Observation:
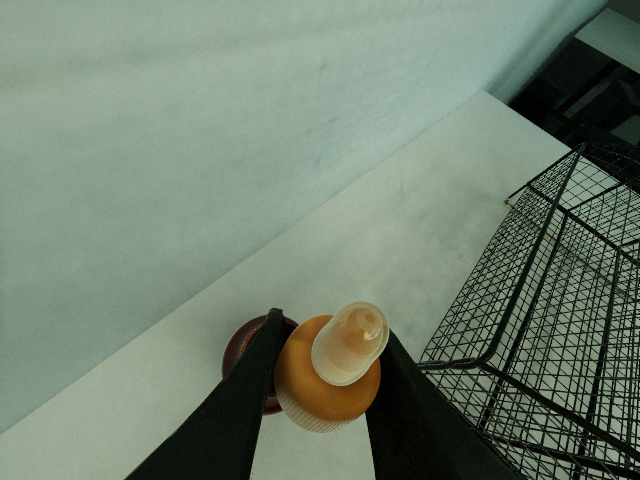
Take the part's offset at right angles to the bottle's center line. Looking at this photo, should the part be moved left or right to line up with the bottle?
It should be moved left.
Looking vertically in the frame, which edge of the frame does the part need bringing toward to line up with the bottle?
The top edge
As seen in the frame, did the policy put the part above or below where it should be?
Below
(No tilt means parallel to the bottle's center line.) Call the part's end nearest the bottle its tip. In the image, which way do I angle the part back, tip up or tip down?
Tip up
